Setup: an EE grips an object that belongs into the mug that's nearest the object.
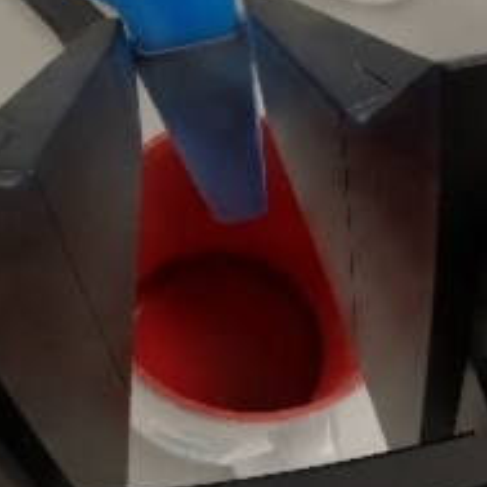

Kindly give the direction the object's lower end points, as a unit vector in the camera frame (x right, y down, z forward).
[0.19, 0.50, 0.85]

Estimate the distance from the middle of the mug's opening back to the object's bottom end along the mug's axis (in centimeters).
0.06

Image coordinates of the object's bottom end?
(241, 211)

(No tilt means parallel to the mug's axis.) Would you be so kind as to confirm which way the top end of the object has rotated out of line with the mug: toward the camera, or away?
Toward

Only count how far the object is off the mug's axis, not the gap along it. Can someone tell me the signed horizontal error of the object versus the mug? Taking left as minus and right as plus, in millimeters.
-5.8 mm

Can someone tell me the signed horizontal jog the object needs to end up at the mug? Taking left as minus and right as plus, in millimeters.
+5.8 mm

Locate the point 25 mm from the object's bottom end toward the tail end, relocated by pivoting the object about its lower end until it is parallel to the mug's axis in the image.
(255, 160)

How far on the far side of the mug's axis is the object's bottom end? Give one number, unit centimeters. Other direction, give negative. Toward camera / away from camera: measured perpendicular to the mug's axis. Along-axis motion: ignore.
0.97

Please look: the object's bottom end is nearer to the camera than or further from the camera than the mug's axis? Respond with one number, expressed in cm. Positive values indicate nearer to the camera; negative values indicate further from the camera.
-0.97

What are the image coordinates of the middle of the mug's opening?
(253, 254)

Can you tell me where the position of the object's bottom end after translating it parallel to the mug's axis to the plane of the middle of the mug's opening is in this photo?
(241, 213)

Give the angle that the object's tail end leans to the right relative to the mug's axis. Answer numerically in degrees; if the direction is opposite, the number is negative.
-12

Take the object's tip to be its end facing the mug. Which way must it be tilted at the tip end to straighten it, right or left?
left
